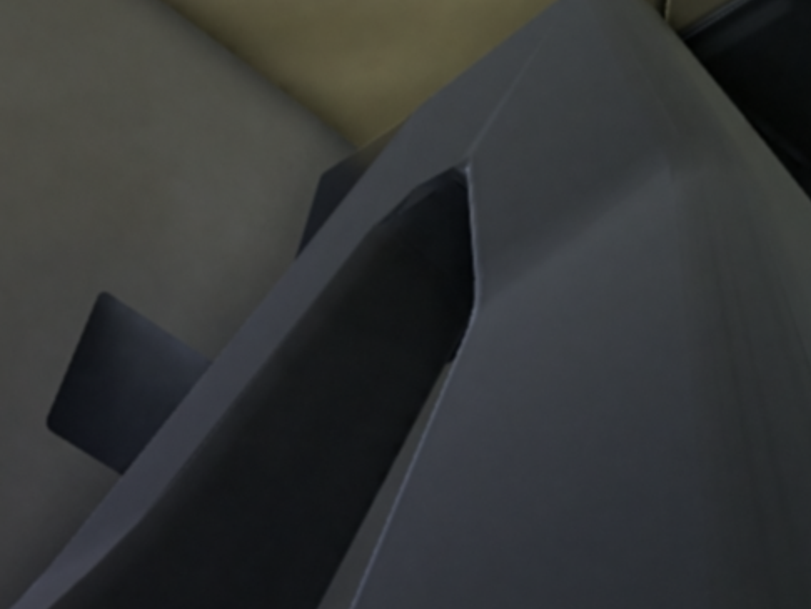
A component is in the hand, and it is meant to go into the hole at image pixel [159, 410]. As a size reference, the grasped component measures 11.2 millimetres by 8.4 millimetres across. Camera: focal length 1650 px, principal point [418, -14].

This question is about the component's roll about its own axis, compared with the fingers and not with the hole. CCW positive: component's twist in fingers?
+5°

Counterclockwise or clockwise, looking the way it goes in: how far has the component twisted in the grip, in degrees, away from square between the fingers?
counterclockwise, 5 degrees

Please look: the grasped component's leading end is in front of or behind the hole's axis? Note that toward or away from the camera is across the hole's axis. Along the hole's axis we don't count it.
Behind

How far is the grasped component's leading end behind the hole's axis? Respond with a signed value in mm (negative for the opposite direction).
12.0

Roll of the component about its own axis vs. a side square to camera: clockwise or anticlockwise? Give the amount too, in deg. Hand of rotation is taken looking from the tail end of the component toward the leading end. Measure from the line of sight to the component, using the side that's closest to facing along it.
Anticlockwise, 34°

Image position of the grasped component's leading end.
[372, 274]

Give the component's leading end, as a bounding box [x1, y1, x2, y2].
[285, 172, 451, 378]

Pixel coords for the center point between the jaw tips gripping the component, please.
[615, 138]

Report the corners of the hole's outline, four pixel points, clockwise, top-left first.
[100, 287], [262, 395], [219, 535], [42, 426]

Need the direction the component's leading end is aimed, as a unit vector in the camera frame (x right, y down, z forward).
[-0.65, 0.48, 0.59]

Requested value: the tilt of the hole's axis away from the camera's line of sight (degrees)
39°

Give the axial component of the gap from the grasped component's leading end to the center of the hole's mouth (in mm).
8.6 mm

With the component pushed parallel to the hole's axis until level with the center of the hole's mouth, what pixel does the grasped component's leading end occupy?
[286, 324]

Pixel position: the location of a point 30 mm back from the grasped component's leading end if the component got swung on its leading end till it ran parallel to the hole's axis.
[756, 48]
